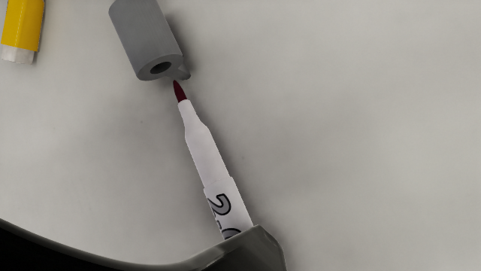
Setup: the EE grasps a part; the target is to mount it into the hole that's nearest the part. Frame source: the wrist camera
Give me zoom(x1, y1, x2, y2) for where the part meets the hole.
zoom(100, 20, 220, 140)
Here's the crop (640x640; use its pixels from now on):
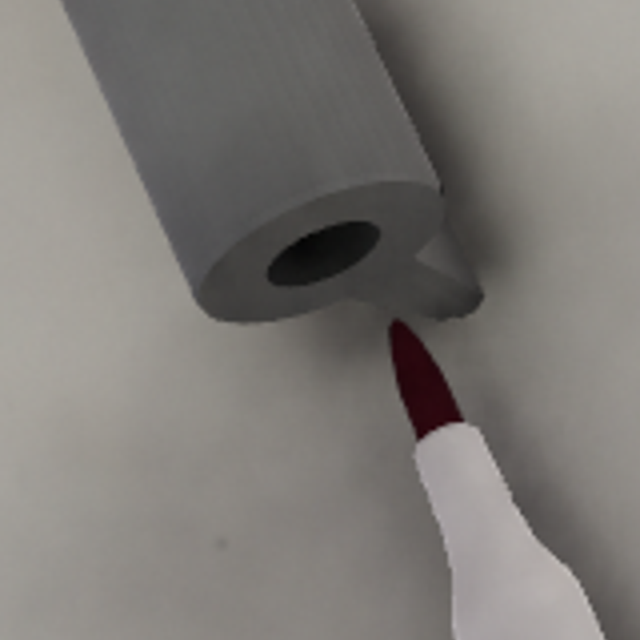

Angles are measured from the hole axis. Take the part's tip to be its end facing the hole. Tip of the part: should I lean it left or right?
Left.

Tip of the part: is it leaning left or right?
Right.

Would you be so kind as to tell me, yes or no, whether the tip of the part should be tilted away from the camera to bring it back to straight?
No

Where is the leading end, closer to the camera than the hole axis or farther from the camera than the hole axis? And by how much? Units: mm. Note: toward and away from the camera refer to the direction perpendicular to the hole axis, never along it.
0.6 mm farther

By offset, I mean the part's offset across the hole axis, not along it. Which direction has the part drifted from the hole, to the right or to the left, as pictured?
It has drifted to the right.

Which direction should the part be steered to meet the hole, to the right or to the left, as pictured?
It should be steered to the left.

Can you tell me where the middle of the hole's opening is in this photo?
(324, 254)

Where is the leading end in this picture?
(394, 319)

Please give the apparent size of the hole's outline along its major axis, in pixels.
123

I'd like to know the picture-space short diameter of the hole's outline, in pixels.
48

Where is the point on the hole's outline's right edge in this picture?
(380, 229)

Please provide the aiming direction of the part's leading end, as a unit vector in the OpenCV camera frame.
[-0.40, -0.88, 0.25]

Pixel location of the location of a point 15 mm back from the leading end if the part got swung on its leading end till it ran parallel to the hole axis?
(486, 518)

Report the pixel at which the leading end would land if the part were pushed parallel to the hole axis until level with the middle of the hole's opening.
(358, 242)

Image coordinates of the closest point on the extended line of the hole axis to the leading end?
(359, 331)

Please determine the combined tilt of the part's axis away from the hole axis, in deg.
4
